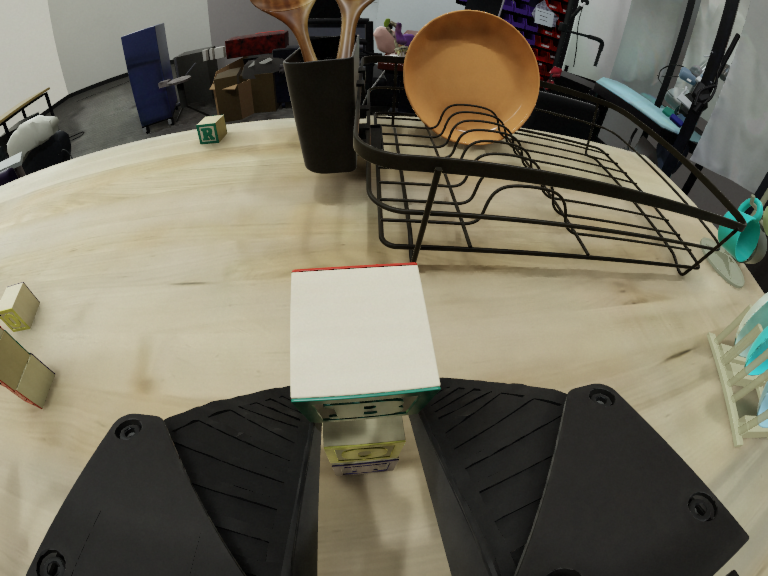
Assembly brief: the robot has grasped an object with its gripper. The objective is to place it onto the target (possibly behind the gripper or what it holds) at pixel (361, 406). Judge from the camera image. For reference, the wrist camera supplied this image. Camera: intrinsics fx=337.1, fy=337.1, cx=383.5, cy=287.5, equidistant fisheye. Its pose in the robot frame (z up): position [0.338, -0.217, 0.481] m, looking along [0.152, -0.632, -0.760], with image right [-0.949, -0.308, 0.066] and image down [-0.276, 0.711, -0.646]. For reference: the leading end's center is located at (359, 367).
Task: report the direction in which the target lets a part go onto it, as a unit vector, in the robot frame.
[0.00, 0.00, -1.00]
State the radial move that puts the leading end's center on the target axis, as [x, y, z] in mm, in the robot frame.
[-0.6, -0.2, 0.0]
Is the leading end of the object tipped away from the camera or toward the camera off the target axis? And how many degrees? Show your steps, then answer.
If it were straight, the object would be seen about 27° from end-on
It's seen about 17° from end-on
Its tail end leans 27 - 17 = 10° toward the camera, so its leading end points away from the camera
Answer: 10 degrees away
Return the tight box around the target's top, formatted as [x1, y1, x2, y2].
[319, 367, 406, 449]
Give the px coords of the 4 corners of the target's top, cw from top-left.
(319, 372), (395, 367), (406, 442), (323, 449)
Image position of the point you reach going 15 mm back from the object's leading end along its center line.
(359, 349)
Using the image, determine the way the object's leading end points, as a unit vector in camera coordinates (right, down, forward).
[-0.07, 0.51, 0.86]
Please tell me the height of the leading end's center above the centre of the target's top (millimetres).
32.5
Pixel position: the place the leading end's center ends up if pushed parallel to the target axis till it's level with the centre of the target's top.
(359, 406)
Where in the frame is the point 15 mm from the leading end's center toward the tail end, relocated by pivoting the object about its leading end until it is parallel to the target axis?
(359, 340)
